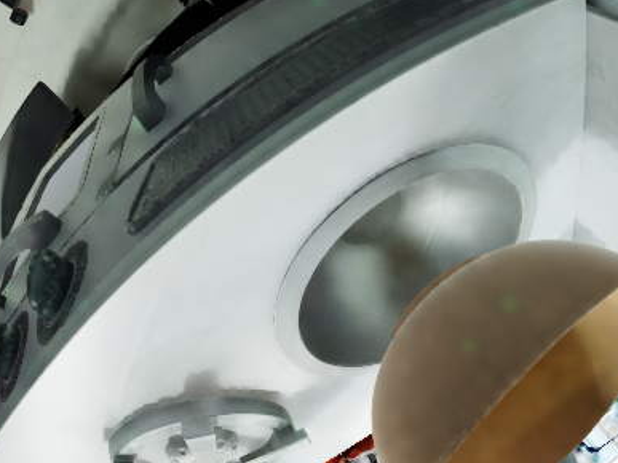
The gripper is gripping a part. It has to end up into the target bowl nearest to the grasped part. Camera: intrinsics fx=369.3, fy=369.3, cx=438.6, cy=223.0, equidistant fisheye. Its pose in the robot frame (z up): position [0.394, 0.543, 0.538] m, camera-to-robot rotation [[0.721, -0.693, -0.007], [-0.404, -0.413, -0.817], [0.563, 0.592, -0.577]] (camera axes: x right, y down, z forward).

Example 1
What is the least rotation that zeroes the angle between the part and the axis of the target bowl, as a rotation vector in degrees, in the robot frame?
[13, -8, 0]

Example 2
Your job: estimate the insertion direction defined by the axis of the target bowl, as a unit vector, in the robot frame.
[0.00, 0.00, -1.00]

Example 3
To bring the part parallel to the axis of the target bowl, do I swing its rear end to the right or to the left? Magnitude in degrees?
Left, 5°

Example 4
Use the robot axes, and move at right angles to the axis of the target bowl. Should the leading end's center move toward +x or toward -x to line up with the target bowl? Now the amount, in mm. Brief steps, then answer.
Move to the right ≈ 0.0 mm, along [0.98, -0.17, 0.00]
Move away from the viewer ≈ 27.4 mm, along [-0.17, -0.98, 0.00]
x: 0.0 × 0.98 + 27.4 × -0.17 = -4.7 mm
=> -x, 4.7 mm

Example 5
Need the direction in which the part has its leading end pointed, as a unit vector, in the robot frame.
[-0.14, -0.22, -0.97]

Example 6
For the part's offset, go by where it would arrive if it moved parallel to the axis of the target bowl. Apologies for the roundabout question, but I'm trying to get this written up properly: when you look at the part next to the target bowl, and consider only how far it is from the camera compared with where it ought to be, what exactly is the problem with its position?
It's too close to the camera

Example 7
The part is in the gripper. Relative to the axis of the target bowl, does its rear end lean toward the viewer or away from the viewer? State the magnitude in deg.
Toward, 14°
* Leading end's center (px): (462,332)
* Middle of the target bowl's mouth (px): (423,284)
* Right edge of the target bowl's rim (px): (522,204)
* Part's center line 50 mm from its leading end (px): (547,411)
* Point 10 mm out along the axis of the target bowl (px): (434,297)
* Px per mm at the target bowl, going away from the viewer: 0.9
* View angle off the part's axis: 56°
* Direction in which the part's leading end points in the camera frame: [-0.55, -0.39, 0.74]
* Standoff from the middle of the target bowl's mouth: 45.4 mm
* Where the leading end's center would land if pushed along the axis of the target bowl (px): (406,262)
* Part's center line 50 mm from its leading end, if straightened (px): (540,424)
